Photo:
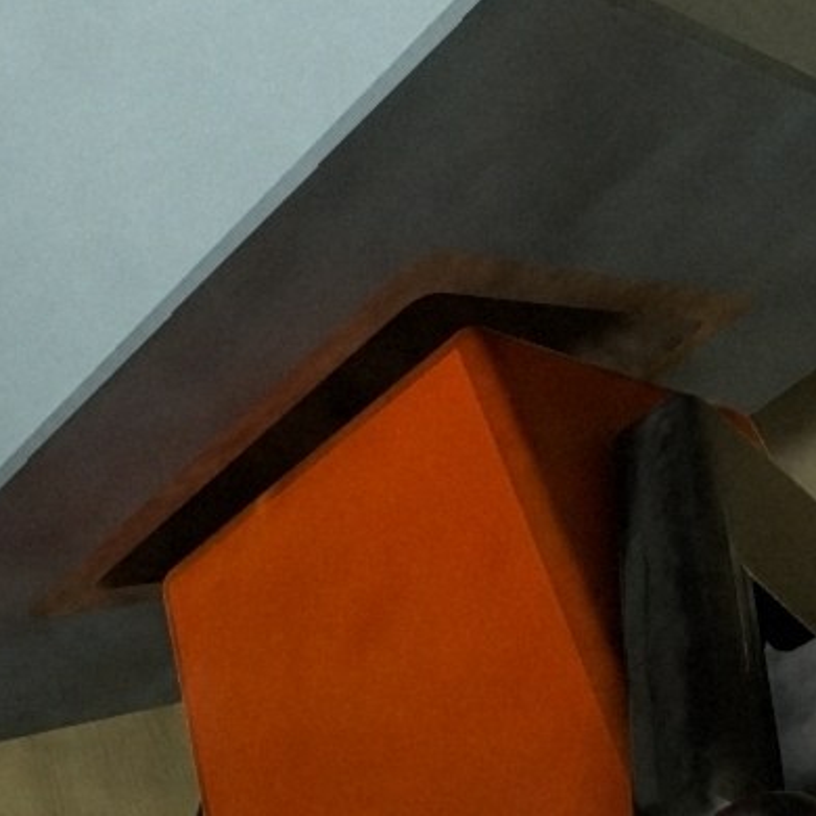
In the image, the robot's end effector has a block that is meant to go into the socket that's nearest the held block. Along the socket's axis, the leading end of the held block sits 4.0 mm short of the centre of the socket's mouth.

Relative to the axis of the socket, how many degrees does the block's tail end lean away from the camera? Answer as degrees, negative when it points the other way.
-9.0

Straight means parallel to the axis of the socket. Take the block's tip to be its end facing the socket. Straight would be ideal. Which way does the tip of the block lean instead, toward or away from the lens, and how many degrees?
Away from the lens, 9.0°

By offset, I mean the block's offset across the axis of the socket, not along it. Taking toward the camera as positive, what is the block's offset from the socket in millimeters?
-2.4 mm

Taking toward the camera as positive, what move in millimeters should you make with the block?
2.4 mm

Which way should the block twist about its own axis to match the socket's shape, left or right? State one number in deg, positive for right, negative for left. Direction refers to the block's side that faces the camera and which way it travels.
-1.2
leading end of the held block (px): (461, 485)
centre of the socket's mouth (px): (415, 449)
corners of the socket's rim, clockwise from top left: (85, 591), (422, 290), (709, 322), (410, 550)
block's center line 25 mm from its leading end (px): (568, 776)
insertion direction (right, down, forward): [-0.40, -0.76, 0.52]
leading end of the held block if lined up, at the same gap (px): (435, 489)
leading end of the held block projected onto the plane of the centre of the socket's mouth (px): (441, 445)
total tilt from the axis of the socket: 10.9°
